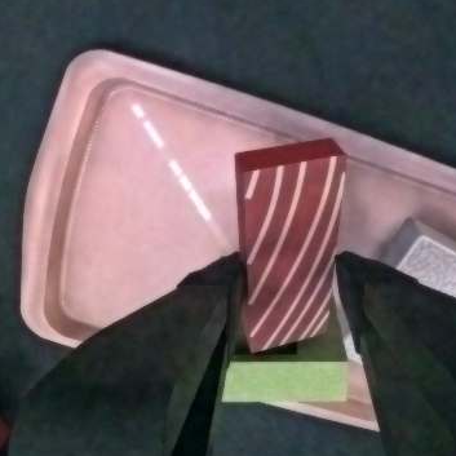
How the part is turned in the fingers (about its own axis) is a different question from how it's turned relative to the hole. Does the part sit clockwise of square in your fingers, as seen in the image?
No
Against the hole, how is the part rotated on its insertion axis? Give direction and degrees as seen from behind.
Anticlockwise 18°
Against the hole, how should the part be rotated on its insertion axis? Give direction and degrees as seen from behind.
Clockwise 18°
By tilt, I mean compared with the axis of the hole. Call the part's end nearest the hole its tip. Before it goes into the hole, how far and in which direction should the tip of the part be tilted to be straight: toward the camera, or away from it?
17° toward the camera
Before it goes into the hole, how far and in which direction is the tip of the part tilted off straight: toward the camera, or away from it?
17° away from the camera
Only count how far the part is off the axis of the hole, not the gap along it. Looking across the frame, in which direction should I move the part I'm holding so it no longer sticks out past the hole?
To the left.
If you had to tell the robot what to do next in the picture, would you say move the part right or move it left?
I'd say move it left.
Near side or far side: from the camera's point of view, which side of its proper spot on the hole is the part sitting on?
Far side
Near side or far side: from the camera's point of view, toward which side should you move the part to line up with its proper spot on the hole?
Near side
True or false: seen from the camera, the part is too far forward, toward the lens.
False
